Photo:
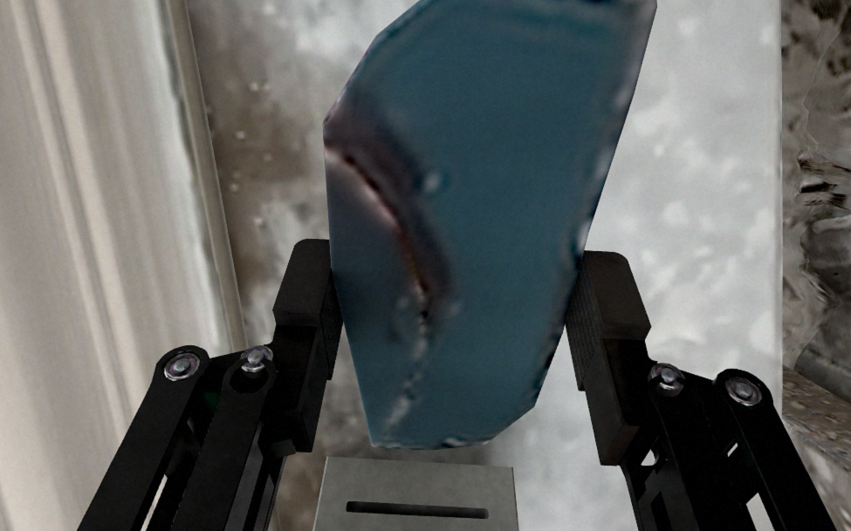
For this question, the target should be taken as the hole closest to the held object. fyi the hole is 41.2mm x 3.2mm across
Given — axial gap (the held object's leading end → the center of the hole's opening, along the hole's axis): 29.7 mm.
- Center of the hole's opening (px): (417, 510)
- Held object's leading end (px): (443, 446)
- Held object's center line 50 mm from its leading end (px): (464, 314)
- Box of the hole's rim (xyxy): [346, 501, 488, 518]
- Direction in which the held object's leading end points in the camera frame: [-0.06, 0.76, 0.65]
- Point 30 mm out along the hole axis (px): (422, 457)
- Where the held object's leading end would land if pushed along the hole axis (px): (435, 499)
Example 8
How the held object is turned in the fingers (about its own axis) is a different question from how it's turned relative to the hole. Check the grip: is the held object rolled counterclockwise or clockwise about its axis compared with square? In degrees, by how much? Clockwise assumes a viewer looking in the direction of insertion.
Counterclockwise, 7°
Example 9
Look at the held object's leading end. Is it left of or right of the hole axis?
Right
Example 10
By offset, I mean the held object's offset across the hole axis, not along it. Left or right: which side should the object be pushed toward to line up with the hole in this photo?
left
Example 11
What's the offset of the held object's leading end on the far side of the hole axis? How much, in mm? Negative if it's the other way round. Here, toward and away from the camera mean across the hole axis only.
+4.0
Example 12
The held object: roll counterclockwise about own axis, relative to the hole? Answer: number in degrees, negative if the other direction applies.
+7
